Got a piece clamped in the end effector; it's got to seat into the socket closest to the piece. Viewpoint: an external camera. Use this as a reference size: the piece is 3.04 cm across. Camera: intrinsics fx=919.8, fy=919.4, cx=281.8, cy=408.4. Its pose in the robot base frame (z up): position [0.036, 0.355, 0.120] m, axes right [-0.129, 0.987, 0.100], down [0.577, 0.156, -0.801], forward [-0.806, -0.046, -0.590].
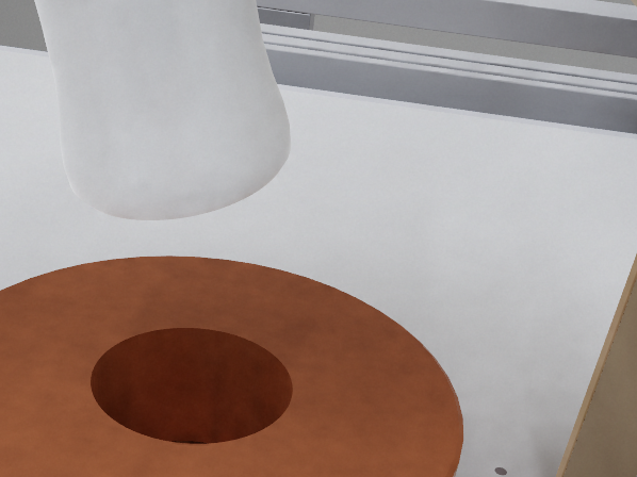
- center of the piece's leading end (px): (181,166)
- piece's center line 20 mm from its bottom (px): (150,16)
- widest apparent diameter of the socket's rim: 202 px
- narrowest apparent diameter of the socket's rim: 115 px
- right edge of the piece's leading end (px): (292,151)
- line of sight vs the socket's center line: 55°
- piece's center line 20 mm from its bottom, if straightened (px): (187,10)
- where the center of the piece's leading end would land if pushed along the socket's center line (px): (173,379)

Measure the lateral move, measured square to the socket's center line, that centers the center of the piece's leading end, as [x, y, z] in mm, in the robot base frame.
[-0.5, 3.0, 0.0]

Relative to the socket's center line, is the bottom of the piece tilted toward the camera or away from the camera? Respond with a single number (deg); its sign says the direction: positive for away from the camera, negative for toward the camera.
5

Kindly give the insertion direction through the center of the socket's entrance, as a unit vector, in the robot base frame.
[0.00, 0.00, -1.00]

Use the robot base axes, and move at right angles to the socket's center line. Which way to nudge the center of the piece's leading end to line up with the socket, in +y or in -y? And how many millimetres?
+y, 3.0 mm

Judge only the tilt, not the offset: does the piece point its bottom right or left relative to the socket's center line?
right

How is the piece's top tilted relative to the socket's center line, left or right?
left
